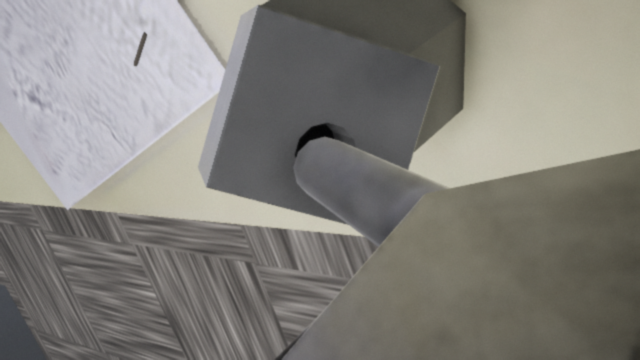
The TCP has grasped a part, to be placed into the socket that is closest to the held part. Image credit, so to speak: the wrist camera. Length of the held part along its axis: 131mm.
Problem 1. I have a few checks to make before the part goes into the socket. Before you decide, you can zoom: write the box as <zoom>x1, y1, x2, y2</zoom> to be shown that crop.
<zoom>190, 30, 420, 260</zoom>
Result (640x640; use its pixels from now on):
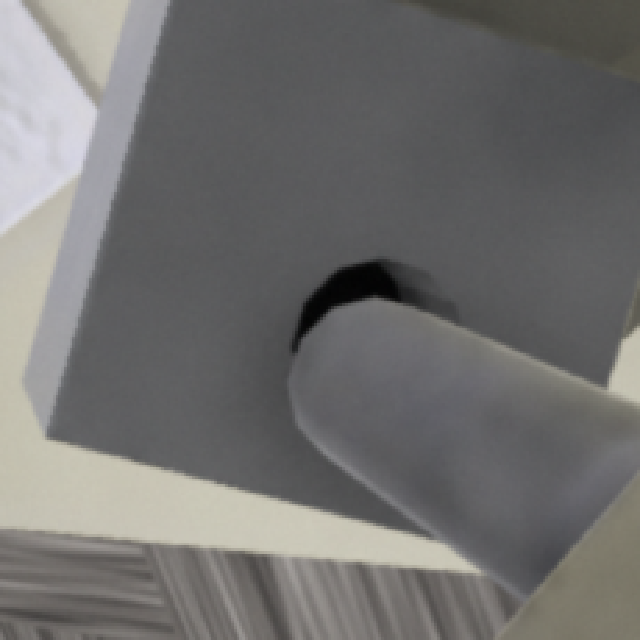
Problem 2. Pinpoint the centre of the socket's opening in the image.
(379, 347)
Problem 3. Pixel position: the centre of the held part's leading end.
(364, 378)
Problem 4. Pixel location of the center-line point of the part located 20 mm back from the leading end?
(465, 436)
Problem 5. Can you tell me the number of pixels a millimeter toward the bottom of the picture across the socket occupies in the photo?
13.1
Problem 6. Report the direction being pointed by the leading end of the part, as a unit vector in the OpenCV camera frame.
[-0.28, -0.18, 0.94]
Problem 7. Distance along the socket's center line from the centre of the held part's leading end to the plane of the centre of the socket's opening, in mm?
Can't tell exactly when looking along the axis: roughly 12 to 29 mm. A side view would help.
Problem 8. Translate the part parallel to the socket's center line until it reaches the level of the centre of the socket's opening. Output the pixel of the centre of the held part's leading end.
(303, 342)
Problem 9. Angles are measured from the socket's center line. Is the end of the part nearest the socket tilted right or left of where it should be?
left
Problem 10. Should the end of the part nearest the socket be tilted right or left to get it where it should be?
right
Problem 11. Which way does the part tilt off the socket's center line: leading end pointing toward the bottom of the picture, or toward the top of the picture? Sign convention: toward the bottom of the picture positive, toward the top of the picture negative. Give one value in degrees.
-2
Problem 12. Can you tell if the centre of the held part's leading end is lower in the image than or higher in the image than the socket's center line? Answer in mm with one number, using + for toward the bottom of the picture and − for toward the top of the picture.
-0.5
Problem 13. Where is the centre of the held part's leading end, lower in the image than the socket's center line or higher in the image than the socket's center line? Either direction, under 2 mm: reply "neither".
neither
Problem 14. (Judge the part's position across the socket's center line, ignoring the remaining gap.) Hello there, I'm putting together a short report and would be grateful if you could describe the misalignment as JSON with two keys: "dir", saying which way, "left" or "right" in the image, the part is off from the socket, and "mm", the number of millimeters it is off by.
{"dir": "left", "mm": 5.8}
